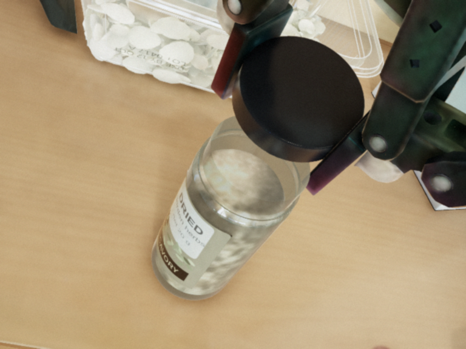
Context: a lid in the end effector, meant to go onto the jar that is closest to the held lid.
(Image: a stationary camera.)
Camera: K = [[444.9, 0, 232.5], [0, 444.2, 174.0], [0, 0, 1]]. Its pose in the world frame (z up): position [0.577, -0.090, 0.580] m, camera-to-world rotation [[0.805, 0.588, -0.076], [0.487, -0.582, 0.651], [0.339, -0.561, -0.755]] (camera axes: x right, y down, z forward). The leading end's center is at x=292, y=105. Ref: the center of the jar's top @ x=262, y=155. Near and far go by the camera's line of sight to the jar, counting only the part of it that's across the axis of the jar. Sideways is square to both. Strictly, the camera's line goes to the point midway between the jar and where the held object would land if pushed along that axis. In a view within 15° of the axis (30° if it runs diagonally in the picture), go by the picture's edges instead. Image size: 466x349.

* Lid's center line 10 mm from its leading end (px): x=303, y=89
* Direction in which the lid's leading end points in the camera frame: [-0.23, 0.38, 0.90]
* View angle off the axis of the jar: 45°
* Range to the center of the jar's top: 14.7 cm
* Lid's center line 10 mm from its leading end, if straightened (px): x=306, y=85
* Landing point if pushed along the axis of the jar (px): x=282, y=122
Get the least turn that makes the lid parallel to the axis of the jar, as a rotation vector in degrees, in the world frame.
[-15, -2, 0]
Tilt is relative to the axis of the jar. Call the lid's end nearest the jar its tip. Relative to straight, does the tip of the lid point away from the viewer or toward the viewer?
away
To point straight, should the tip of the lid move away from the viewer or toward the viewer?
toward
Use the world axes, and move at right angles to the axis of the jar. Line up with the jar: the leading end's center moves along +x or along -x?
+x
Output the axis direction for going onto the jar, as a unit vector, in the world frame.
[0.00, 0.00, -1.00]
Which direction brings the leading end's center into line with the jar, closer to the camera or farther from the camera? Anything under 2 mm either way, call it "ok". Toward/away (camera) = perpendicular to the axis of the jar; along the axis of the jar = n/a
Closer
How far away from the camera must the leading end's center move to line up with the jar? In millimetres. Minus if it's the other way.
-19.6
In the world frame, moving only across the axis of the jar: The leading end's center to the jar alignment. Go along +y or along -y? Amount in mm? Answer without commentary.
-y, 19.6 mm
